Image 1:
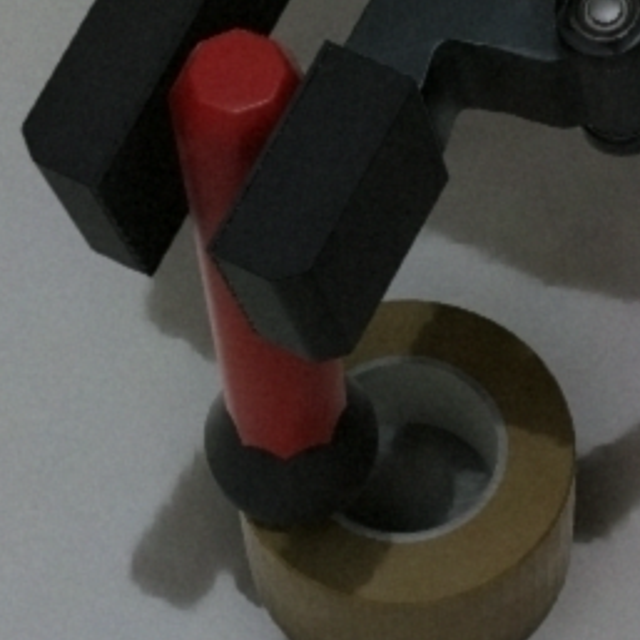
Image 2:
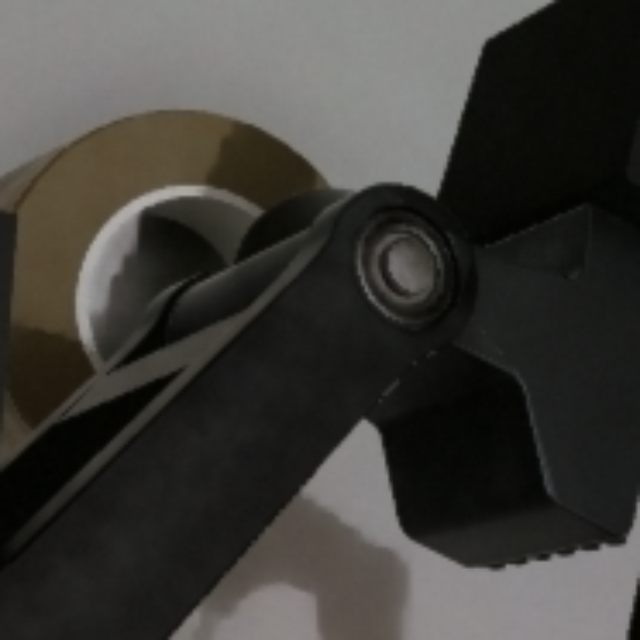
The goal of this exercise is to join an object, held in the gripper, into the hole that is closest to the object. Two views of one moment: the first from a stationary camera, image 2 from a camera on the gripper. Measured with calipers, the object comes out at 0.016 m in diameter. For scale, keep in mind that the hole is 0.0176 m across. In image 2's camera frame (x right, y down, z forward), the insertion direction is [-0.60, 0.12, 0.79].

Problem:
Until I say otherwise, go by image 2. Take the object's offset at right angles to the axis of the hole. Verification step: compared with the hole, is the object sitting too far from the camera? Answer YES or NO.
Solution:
YES

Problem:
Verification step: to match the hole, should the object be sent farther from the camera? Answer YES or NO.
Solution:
NO

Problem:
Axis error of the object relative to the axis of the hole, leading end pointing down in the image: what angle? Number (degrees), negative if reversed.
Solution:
-0.8
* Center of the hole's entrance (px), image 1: (402, 447)
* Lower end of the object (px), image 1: (292, 448)
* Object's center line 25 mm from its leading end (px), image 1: (272, 311)
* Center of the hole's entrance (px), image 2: (197, 304)
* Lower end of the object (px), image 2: (321, 287)
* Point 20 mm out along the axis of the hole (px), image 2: (306, 283)
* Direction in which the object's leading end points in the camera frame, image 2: [-0.60, 0.11, 0.79]
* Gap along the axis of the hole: 1.6 mm
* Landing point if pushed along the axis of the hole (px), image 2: (312, 288)
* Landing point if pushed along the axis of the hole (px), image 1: (294, 456)
